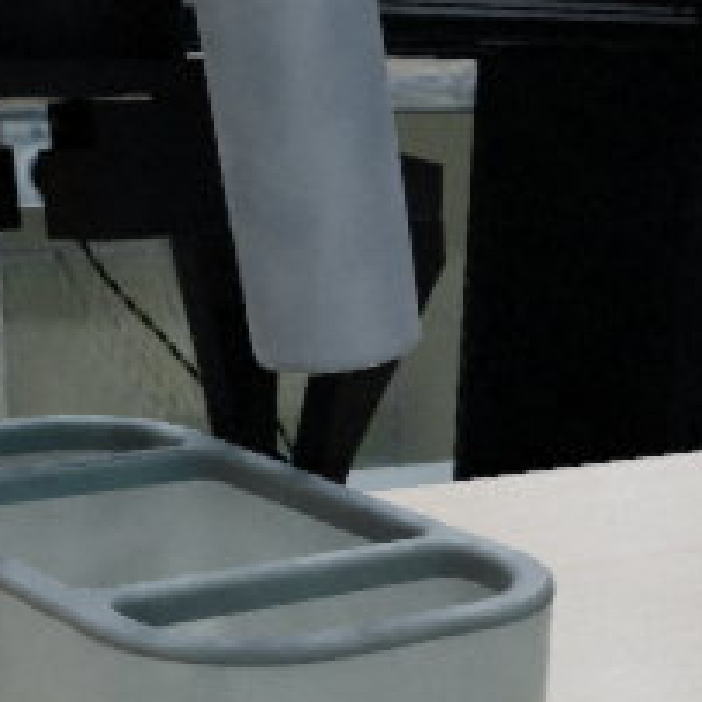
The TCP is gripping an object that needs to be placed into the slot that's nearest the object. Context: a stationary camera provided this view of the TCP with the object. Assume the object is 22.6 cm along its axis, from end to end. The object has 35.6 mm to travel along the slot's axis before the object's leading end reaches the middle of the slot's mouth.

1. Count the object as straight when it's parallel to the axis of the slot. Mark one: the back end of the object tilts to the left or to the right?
left
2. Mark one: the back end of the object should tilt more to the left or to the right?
right
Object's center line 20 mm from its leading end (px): [318, 213]
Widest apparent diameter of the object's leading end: 166 px
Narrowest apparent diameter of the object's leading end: 40 px
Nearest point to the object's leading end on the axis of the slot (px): [342, 354]
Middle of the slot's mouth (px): [340, 590]
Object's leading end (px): [339, 354]
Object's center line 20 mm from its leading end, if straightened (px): [340, 211]
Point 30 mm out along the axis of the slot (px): [342, 393]
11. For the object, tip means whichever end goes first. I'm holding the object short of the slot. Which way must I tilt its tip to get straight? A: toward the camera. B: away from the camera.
A
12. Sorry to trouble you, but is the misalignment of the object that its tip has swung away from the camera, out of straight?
Yes
